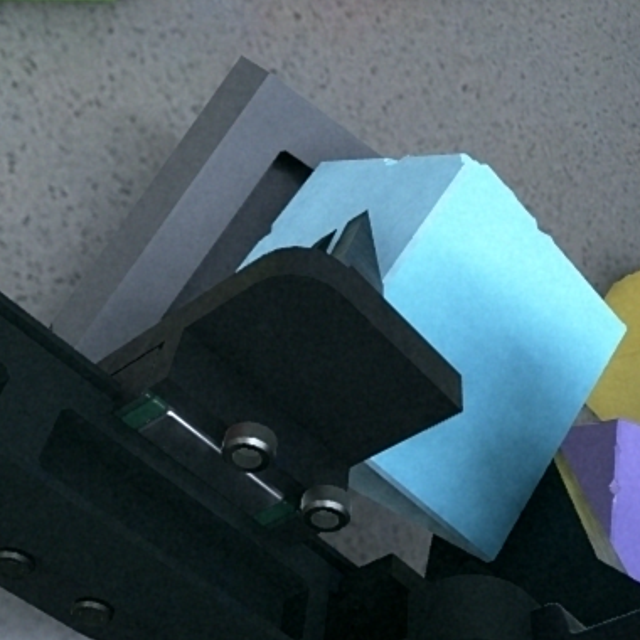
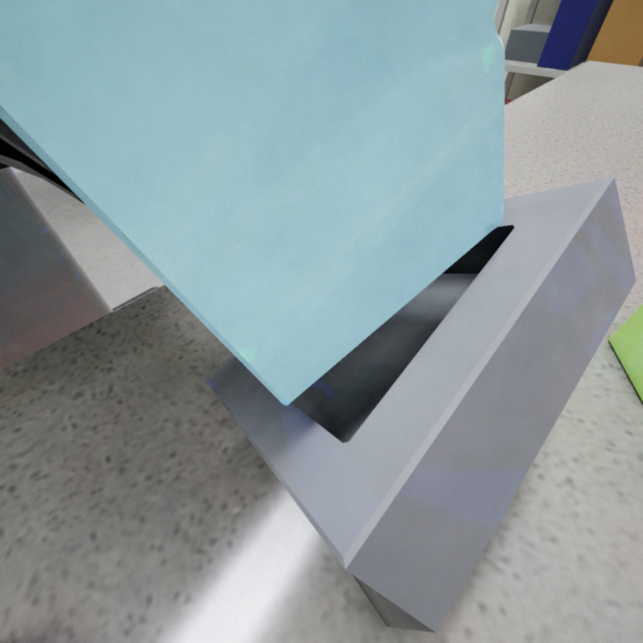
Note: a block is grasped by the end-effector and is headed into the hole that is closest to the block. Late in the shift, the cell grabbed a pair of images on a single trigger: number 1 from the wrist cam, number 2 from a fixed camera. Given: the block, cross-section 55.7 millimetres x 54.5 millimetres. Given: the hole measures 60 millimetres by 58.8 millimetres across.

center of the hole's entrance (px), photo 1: (303, 305)
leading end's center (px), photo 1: (329, 322)
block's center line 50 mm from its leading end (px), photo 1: (458, 355)
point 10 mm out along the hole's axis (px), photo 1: (315, 321)
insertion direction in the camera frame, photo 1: [-0.39, -0.33, 0.86]
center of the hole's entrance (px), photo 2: (351, 307)
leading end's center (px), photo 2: (323, 258)
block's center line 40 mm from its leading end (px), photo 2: (230, 66)
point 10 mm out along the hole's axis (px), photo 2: (330, 279)
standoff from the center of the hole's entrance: 16 mm
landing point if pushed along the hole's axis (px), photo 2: (358, 307)
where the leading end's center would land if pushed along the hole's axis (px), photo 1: (308, 296)
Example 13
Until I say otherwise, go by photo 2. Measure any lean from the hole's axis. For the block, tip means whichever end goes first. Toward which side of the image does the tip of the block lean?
Left
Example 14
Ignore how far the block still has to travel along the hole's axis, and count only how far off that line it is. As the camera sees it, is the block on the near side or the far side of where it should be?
the near side
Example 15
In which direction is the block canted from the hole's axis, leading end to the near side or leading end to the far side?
far side
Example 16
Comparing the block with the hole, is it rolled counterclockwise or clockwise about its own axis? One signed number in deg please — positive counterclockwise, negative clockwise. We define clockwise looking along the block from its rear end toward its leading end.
-10.5
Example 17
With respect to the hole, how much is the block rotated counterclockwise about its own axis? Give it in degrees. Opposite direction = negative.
-10.5
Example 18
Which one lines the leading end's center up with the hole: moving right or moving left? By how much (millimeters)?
left, 1 mm
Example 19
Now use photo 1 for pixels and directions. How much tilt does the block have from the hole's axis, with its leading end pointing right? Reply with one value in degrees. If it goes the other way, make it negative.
-11.6
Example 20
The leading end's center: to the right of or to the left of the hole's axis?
right
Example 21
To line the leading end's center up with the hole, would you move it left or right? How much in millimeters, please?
left, 1 mm
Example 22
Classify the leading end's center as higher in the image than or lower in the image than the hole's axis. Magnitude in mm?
higher, 2 mm
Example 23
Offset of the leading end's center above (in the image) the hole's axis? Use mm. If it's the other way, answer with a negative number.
+2
